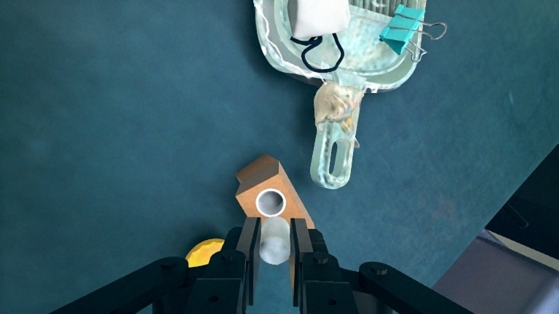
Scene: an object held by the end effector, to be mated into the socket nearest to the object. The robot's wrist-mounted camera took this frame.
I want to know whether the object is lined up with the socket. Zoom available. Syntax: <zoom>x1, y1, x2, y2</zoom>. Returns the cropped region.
<zoom>230, 160, 330, 260</zoom>
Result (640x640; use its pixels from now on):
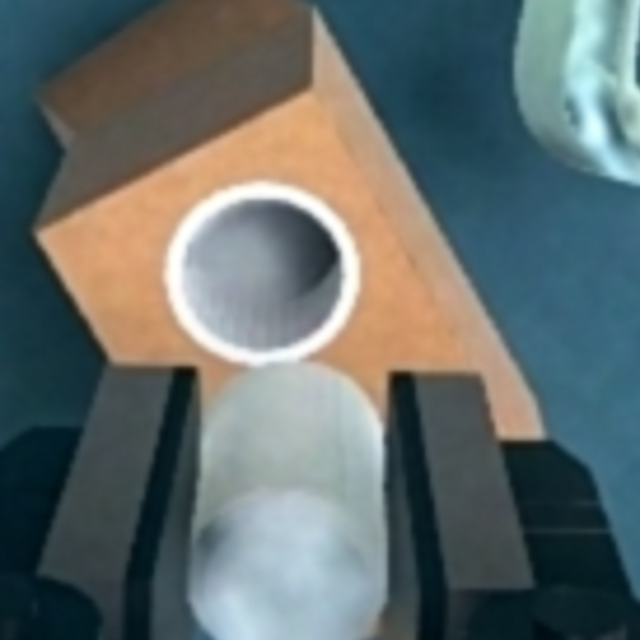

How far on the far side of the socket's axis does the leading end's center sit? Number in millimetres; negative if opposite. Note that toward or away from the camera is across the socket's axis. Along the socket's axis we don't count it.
2

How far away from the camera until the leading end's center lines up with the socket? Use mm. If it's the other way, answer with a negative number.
-2

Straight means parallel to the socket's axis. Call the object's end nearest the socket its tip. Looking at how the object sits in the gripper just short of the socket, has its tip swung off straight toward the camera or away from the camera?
Its tip has swung 6° toward the camera.

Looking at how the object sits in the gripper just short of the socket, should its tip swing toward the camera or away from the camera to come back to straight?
Its tip should swing 6° away from the camera.

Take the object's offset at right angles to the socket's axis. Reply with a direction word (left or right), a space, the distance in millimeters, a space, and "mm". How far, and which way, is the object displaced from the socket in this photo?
right 3 mm

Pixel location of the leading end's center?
[291, 434]

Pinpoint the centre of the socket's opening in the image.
[262, 275]

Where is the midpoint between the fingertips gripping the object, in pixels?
[289, 532]

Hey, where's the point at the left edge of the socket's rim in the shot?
[181, 270]

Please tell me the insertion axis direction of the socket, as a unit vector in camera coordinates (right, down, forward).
[0.00, -0.20, 0.98]

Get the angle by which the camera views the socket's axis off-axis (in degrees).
20

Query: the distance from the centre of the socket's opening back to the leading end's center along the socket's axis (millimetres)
33

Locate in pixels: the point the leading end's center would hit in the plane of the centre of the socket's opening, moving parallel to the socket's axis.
[296, 292]

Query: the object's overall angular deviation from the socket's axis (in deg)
6
